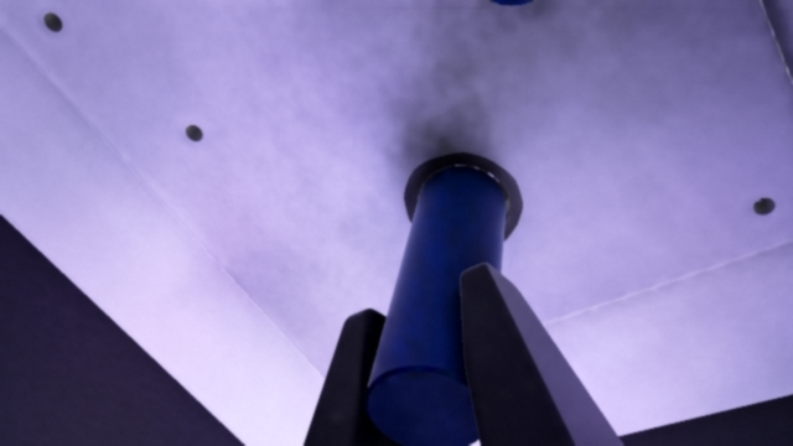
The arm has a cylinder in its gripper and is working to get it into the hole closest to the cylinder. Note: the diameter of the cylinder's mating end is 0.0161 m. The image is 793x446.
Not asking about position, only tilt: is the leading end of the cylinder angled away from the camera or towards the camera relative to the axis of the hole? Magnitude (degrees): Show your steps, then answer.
If it were straight, the cylinder would be seen about 33° from end-on
It's seen about 33° from end-on
Its back end leans 33 - 33 = 0°
Final answer: 0°

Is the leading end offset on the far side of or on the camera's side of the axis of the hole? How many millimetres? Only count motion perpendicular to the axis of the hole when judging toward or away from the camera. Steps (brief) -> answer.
Leading end at (462, 202), hole at (463, 205)
Gap along the axis ≈ 0.2 mm
Pushed straight in, it lands at (462, 201)
Its miss has a component of 3.2 px towards the camera
Scale that way ≈ 4.49 px/mm
Offset = 3.2 / 4.49 = 0.7 mm
Final answer: 0.7 mm to the camera's side

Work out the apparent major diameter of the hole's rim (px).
92

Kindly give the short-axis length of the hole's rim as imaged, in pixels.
76

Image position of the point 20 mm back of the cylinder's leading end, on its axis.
(451, 268)

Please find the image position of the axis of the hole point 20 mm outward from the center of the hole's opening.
(451, 272)

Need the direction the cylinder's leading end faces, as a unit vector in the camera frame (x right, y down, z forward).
[0.17, -0.56, 0.81]
